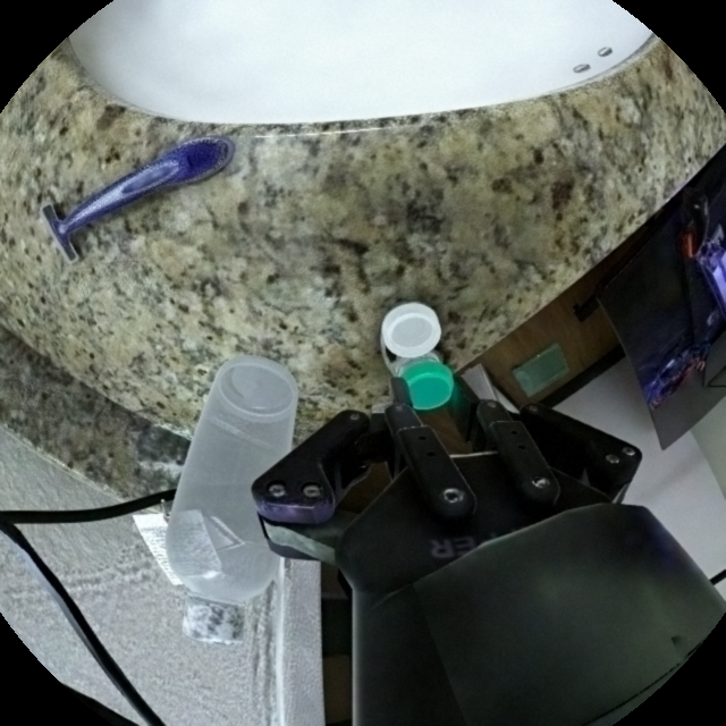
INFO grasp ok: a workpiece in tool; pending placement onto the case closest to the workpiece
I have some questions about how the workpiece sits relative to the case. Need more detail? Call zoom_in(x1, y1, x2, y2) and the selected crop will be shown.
zoom_in(370, 300, 490, 420)
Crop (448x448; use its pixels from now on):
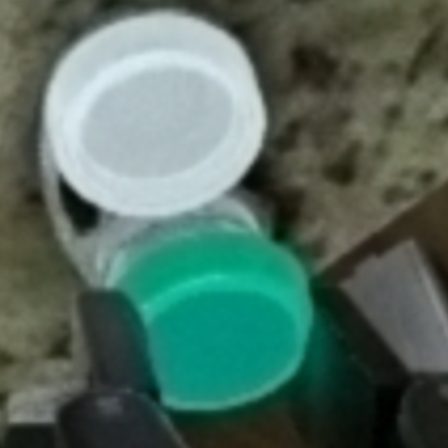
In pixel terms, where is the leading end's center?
[208, 306]
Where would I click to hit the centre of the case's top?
[184, 276]
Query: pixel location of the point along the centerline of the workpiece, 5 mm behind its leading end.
[213, 330]
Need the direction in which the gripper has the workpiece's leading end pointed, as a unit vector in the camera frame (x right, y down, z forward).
[-0.01, -0.67, 0.74]
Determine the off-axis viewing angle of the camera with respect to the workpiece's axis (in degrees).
47°
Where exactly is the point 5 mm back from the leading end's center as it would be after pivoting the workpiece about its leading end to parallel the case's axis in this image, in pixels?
[214, 331]
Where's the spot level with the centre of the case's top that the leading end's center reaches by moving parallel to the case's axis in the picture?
[193, 252]
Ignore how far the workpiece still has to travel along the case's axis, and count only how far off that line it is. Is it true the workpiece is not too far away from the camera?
Yes
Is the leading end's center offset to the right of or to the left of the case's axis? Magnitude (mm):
Right, 2.3 mm
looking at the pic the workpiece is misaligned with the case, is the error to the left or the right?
to the right
